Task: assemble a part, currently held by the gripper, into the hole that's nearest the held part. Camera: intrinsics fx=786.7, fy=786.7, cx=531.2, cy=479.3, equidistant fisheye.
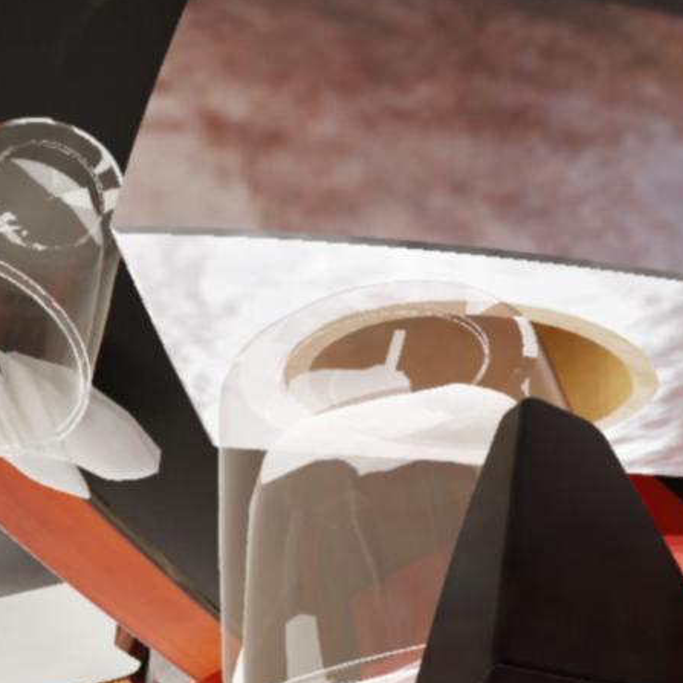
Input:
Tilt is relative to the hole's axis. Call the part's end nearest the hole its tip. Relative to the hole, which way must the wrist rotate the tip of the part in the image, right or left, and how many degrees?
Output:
Right, 12 degrees
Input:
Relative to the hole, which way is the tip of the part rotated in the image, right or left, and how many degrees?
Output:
Left, 12 degrees
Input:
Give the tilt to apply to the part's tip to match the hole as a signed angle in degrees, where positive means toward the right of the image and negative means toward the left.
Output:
+12°
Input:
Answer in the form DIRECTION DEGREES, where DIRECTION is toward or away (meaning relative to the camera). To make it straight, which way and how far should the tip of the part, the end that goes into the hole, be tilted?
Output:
toward 8
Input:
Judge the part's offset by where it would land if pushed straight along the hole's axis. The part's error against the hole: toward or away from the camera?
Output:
Toward
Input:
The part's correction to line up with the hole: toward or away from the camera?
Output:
Away
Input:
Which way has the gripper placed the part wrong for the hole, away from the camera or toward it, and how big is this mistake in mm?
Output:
Toward the camera, 21.5 mm.
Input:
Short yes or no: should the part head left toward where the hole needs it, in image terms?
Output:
No
